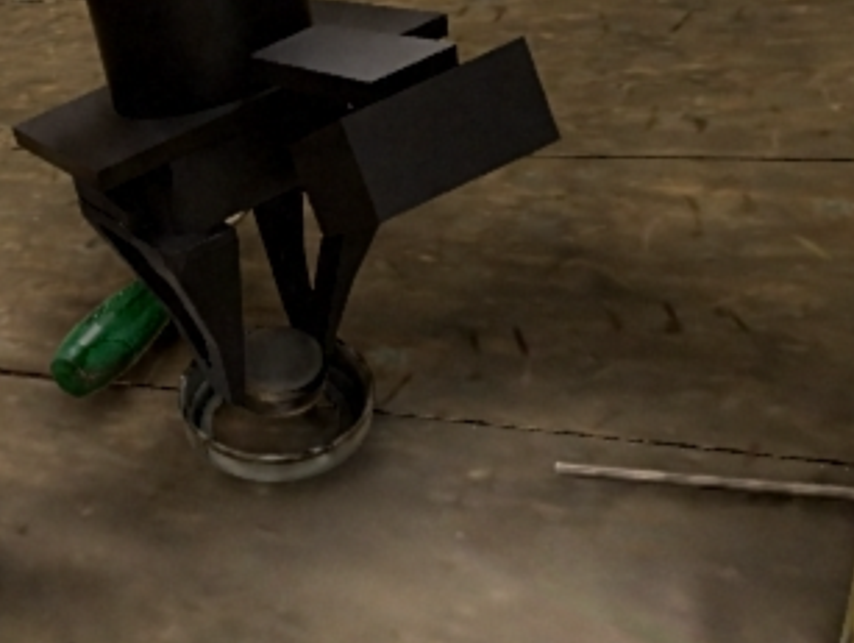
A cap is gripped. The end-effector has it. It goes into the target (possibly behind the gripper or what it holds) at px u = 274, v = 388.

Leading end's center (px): (275, 380)
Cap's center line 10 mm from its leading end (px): (276, 360)
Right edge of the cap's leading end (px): (325, 379)
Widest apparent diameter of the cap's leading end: 99 px
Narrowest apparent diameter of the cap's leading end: 73 px
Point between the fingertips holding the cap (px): (272, 376)
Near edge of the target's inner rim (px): (275, 455)
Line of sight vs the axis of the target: 45°
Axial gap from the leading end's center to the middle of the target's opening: 2.6 mm
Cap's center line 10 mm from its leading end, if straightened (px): (275, 358)
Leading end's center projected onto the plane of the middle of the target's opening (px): (275, 385)
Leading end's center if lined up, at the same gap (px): (274, 382)

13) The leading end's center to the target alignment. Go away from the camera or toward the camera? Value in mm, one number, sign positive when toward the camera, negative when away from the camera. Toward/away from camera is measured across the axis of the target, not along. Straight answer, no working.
1.1

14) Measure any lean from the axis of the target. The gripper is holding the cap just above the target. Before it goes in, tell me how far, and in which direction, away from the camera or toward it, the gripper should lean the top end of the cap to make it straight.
6 degrees, away from the camera

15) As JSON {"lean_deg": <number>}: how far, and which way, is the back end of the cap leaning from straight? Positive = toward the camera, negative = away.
{"lean_deg": 6}
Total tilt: 6°
